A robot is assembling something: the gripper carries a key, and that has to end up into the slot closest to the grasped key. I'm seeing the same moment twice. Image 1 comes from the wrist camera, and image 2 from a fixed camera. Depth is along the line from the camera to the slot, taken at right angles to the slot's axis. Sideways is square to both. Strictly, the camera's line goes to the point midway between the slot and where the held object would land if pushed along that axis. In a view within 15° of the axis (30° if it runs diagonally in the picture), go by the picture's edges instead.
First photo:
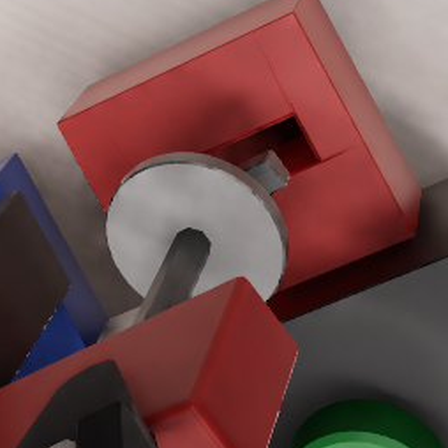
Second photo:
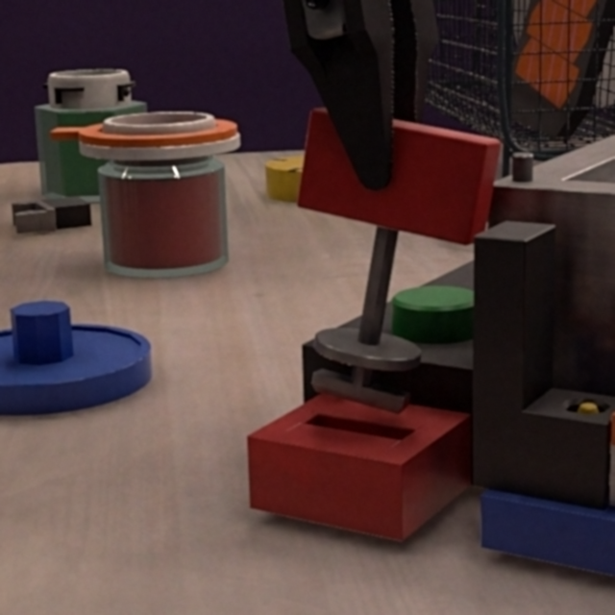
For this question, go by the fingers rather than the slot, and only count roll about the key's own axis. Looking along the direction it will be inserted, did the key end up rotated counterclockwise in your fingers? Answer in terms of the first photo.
Yes
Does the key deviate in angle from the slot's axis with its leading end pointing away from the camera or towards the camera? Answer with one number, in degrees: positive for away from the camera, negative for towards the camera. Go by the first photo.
-10
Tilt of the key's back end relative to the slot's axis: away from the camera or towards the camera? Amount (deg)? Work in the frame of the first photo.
Away, 10 degrees
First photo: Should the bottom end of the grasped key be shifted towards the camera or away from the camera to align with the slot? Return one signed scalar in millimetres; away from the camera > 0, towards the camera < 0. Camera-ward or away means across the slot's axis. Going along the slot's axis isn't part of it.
0
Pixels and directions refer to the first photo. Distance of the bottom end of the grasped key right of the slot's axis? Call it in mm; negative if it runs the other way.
0
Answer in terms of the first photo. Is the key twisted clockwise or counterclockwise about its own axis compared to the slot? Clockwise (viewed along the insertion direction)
Counterclockwise
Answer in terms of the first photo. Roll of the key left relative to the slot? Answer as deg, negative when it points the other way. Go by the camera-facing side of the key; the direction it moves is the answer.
6
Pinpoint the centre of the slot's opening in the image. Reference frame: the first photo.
x=227, y=172
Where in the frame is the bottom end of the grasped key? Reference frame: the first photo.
x=219, y=188
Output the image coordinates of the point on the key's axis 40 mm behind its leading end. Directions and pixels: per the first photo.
x=141, y=353
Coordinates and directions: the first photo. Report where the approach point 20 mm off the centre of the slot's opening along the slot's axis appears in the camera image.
x=202, y=224
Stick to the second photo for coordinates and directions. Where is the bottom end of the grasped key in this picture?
x=358, y=401
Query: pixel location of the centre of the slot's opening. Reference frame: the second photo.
x=358, y=426
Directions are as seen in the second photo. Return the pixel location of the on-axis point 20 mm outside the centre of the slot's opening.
x=356, y=347
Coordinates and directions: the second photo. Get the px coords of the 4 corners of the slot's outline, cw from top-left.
x=302, y=422, x=318, y=413, x=414, y=429, x=400, y=439
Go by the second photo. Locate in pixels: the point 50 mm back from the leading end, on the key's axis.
x=392, y=200
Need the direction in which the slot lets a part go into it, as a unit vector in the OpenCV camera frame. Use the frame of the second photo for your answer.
[0.03, 0.97, 0.25]
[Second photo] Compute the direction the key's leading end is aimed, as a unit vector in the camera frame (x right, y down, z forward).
[-0.15, 0.96, 0.23]
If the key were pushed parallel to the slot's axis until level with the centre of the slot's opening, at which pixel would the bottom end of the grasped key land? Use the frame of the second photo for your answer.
x=359, y=426
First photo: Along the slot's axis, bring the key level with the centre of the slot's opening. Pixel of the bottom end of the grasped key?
x=226, y=173
